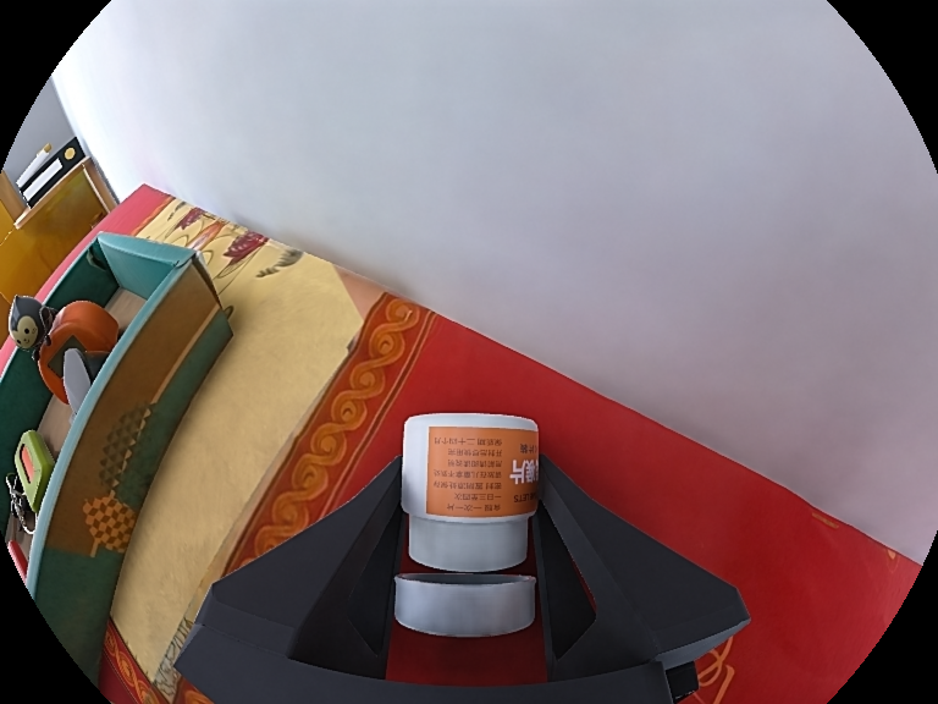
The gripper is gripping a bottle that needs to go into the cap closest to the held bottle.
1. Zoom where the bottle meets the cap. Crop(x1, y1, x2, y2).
crop(350, 410, 580, 640)
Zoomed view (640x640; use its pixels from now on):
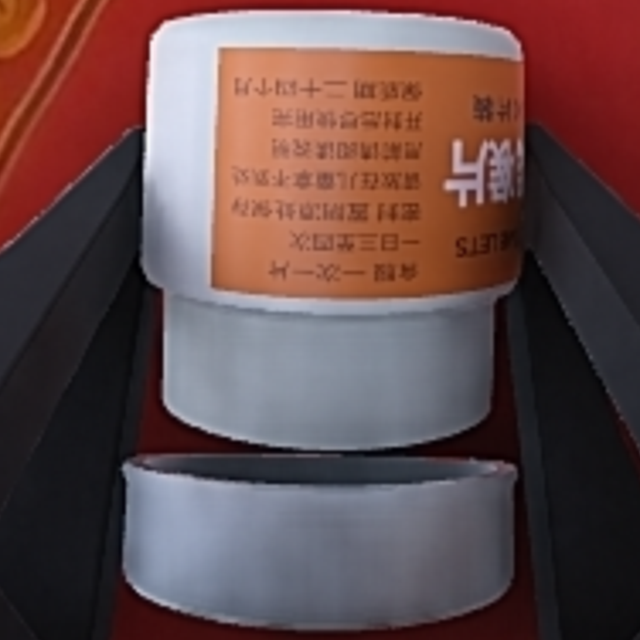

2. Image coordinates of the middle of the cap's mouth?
(320, 468)

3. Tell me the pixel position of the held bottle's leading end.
(326, 400)

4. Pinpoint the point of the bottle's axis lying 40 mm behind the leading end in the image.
(336, 49)

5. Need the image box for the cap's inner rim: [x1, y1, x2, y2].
[143, 455, 494, 486]

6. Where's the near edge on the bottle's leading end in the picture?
(326, 450)

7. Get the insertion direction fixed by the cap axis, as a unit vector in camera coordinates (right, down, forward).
[-0.02, 0.84, -0.54]

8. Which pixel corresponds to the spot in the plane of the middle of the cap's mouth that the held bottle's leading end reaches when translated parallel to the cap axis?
(325, 468)

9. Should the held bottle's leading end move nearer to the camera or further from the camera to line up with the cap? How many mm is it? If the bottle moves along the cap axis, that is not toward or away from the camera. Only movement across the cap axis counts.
Can't tell exactly from this view: somewhere between 15 mm nearer and 4 mm further. A closer look or another angle would help.

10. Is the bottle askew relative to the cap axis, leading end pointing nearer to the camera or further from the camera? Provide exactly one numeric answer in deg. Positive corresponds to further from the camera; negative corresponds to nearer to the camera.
15

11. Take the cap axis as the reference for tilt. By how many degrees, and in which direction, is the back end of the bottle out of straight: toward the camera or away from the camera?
15°, toward the camera

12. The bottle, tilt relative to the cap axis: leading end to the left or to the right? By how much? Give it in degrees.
left, 1 deg
